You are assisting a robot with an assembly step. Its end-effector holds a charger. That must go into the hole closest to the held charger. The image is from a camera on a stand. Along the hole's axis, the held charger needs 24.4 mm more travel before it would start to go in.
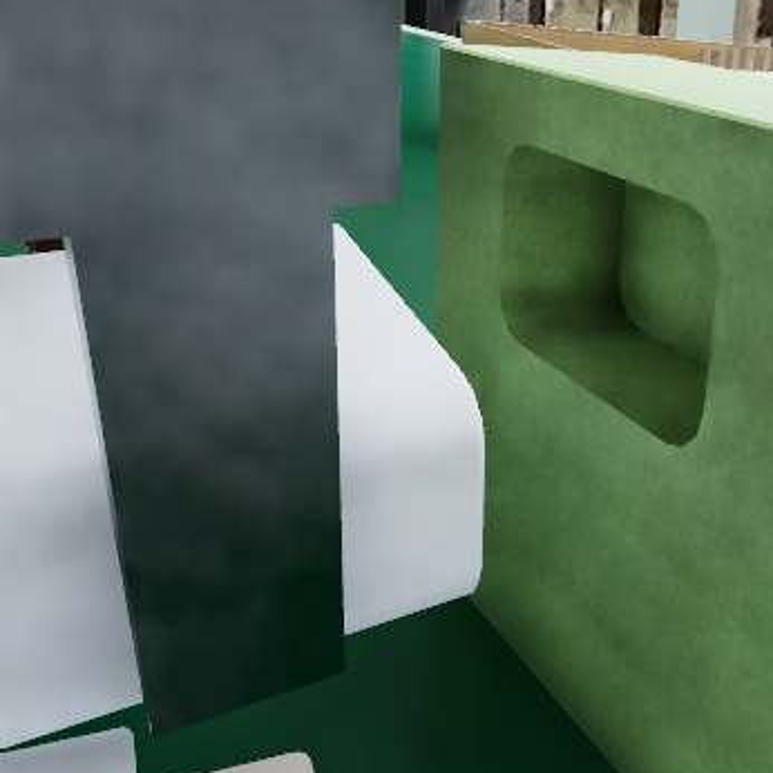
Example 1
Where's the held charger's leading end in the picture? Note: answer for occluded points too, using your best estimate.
(398, 392)
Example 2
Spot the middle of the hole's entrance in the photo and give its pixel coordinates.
(591, 282)
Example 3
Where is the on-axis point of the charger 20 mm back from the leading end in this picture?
(217, 430)
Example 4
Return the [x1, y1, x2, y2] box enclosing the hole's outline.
[498, 135, 724, 465]
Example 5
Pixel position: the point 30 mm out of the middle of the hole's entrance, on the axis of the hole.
(356, 304)
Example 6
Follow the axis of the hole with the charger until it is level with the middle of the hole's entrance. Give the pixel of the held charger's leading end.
(578, 366)
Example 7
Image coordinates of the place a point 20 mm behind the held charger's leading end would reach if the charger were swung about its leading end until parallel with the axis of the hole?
(217, 418)
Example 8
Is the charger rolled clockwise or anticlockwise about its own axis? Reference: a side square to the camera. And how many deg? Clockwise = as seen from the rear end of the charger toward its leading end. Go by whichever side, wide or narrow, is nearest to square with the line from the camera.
Clockwise, 34 degrees
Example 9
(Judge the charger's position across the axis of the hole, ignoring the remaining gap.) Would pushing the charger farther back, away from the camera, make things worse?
Yes
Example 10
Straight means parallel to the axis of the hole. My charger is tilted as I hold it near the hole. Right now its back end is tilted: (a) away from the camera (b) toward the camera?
a
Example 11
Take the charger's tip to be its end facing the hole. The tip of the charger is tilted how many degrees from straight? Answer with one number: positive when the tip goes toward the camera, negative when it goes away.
+3°
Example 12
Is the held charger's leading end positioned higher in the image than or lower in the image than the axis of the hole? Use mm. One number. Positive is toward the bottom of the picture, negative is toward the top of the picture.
10.6
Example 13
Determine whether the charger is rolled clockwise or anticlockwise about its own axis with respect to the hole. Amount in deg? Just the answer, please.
Clockwise, 9 degrees
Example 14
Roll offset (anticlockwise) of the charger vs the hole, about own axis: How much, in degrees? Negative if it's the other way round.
-9
